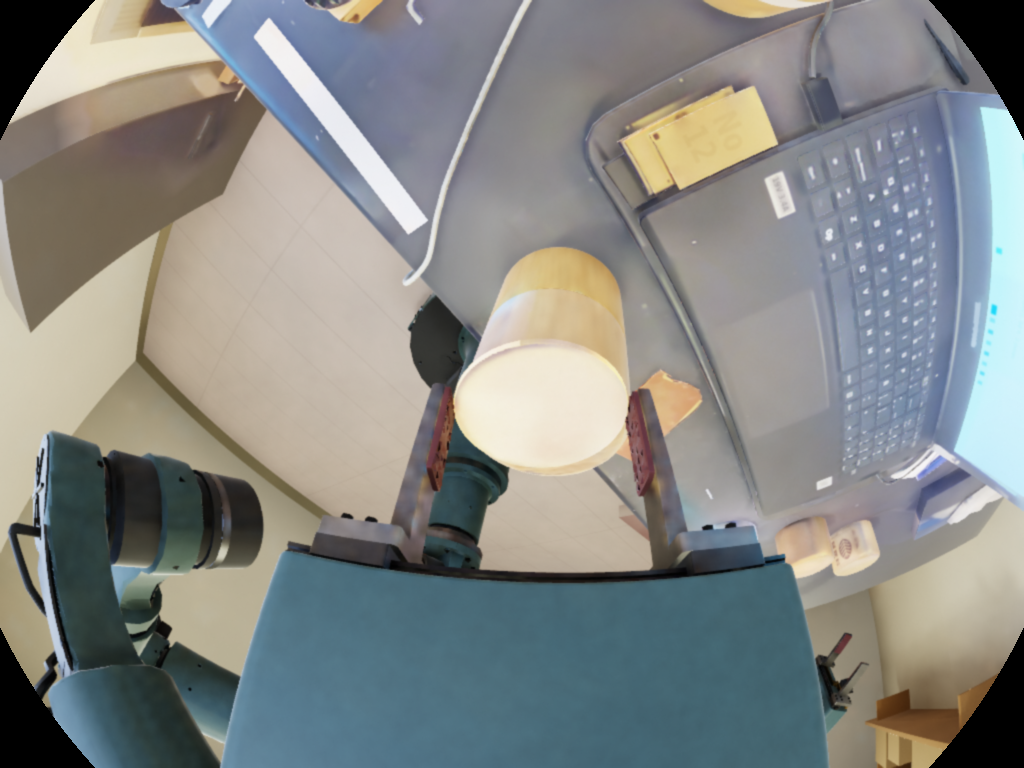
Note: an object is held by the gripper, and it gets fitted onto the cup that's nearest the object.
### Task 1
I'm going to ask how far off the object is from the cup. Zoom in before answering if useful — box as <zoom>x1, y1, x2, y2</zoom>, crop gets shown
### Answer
<zoom>360, 140, 740, 520</zoom>
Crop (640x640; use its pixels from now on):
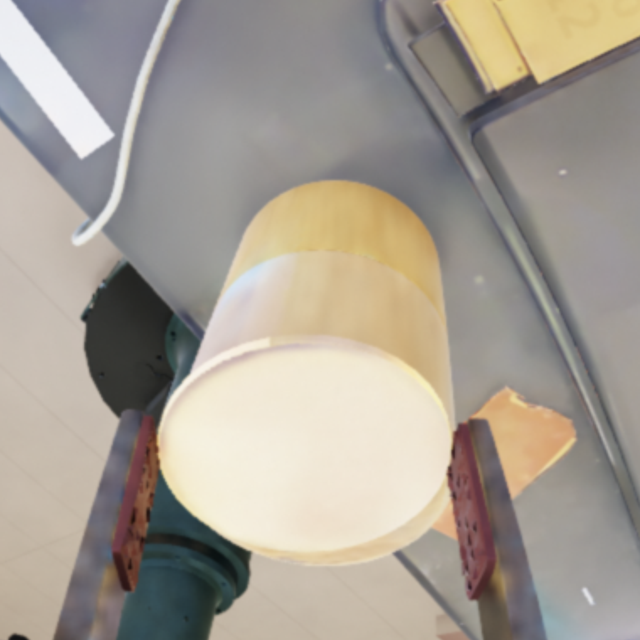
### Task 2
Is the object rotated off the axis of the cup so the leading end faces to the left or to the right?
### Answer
left
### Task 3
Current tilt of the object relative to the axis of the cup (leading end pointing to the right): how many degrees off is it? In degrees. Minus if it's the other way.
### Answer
-6.3
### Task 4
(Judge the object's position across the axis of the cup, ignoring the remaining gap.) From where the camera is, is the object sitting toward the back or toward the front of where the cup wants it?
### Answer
front
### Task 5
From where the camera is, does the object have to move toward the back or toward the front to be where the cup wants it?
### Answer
back
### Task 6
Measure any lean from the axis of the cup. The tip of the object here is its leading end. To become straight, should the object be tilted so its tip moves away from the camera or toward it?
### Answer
It should be tilted so its tip moves toward the camera.
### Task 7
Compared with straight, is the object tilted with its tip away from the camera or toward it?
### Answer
It's tilted with its tip away from the camera.
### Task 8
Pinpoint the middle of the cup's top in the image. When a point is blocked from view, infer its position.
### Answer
(307, 494)
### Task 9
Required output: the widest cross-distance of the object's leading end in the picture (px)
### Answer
290 px
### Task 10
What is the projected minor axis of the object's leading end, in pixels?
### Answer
210 px
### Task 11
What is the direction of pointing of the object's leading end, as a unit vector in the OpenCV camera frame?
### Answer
[0.05, -0.65, 0.75]
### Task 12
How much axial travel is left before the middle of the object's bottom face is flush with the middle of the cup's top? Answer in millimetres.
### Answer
8.8 mm
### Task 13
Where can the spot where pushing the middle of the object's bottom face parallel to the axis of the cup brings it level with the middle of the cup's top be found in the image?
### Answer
(308, 430)
